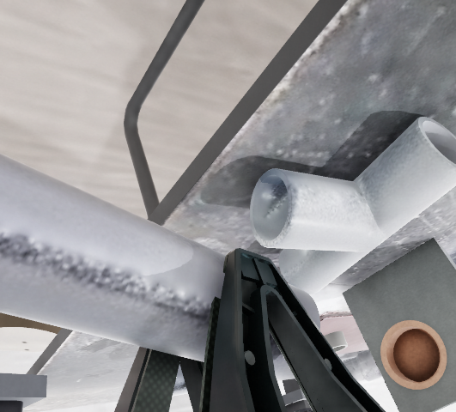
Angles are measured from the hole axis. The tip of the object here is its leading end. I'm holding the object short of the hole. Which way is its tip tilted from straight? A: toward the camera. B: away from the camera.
A
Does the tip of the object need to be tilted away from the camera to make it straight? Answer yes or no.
yes
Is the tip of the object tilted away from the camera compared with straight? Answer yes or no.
no
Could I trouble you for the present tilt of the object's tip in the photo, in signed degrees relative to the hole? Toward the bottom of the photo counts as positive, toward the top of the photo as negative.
+7°
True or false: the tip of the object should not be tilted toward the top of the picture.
False
